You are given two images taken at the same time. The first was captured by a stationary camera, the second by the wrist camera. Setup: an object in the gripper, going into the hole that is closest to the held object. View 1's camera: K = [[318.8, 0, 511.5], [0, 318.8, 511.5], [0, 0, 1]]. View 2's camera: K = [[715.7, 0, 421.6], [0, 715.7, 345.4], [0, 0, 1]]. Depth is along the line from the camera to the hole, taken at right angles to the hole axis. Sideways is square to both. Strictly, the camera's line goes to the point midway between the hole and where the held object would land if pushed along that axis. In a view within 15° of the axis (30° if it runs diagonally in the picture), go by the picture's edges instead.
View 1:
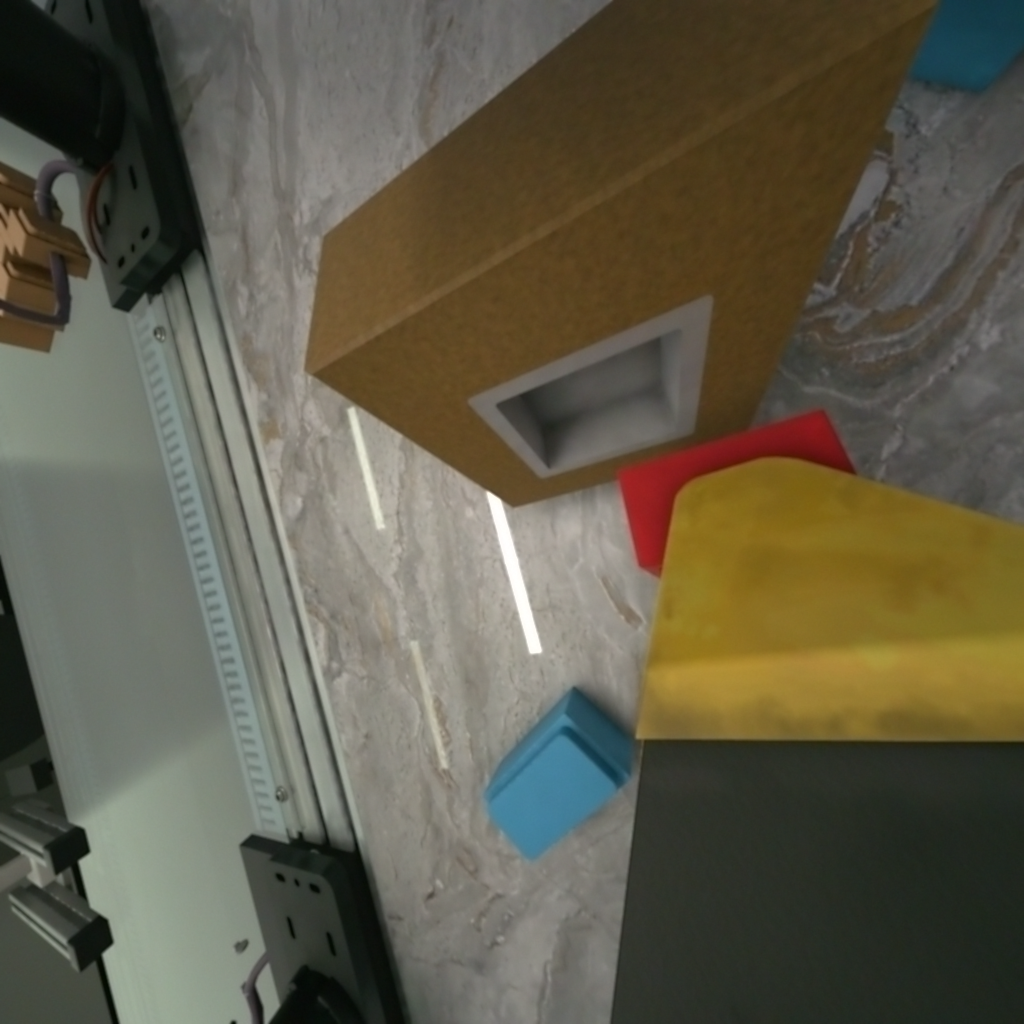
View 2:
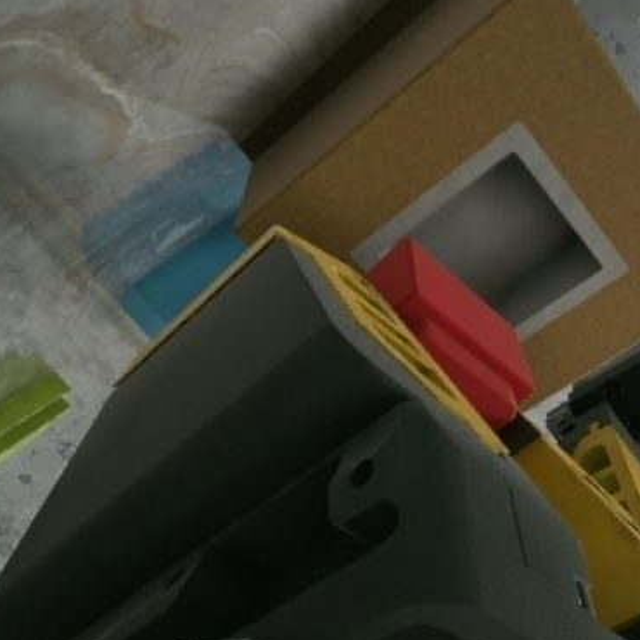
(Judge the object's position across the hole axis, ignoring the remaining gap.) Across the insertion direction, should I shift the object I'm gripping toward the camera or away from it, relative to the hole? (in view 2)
I should shift it toward the camera.

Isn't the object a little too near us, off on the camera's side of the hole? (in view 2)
No

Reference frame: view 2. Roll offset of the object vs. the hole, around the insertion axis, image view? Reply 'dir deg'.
ccw 5

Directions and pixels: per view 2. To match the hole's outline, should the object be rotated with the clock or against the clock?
with

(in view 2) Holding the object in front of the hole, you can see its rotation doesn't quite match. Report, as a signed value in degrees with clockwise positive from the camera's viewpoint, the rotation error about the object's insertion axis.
-5 degrees

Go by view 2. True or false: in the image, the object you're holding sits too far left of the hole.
True
